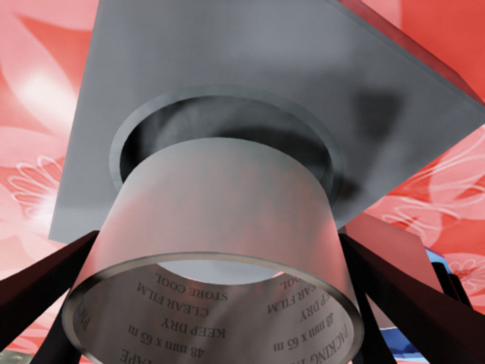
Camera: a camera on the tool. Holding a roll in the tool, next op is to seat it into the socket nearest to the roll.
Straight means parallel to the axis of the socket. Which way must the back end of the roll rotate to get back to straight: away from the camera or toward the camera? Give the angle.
Away from the camera, 8°
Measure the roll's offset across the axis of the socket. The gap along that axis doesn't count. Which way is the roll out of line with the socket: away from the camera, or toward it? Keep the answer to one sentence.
It is out of line away from the camera.
